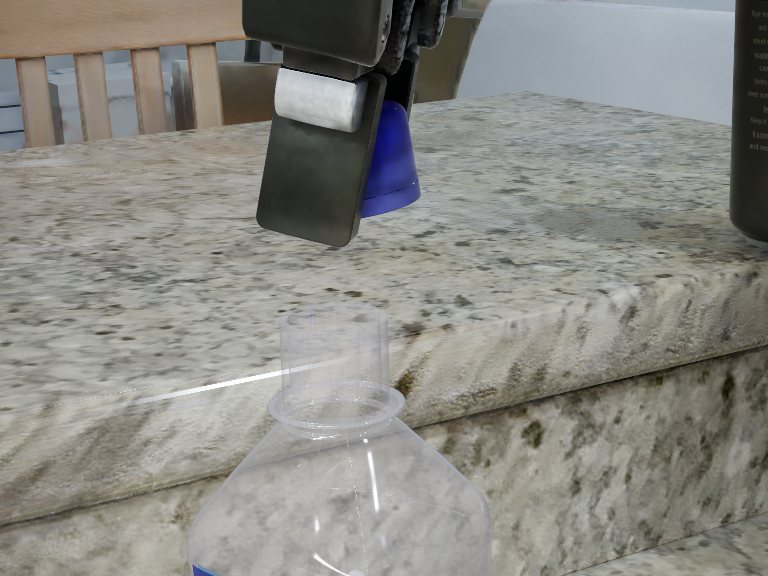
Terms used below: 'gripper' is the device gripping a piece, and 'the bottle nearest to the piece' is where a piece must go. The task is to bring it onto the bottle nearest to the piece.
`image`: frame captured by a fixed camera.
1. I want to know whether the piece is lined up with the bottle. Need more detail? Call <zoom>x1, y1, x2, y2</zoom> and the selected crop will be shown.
<zoom>200, 110, 460, 370</zoom>
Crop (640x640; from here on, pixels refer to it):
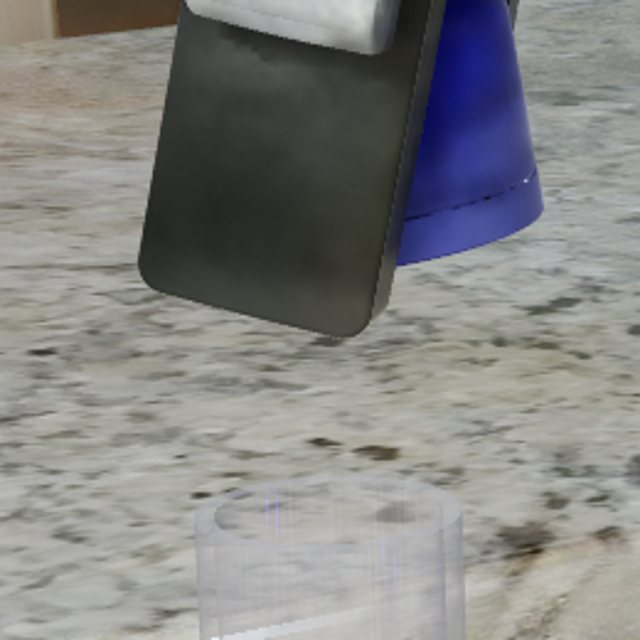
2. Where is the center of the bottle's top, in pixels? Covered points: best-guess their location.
(328, 512)
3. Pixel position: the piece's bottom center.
(377, 238)
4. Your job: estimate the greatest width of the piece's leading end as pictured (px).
337
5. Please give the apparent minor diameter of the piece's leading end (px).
64
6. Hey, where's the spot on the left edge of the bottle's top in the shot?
(192, 517)
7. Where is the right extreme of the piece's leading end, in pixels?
(544, 210)
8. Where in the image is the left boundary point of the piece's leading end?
(210, 265)
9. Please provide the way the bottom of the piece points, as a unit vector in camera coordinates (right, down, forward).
[0.16, 0.96, 0.24]
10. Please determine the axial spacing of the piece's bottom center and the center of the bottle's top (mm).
26
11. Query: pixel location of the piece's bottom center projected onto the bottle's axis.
(317, 239)
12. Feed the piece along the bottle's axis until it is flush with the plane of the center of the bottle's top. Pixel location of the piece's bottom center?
(386, 510)
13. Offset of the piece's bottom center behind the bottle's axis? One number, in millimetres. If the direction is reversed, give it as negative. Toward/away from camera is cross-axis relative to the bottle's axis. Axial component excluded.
0
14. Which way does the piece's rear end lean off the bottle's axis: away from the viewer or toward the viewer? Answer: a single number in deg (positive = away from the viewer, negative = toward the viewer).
1
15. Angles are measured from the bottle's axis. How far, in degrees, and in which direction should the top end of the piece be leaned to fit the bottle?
8° to the right
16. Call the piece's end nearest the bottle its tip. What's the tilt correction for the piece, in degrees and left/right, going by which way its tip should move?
8° left
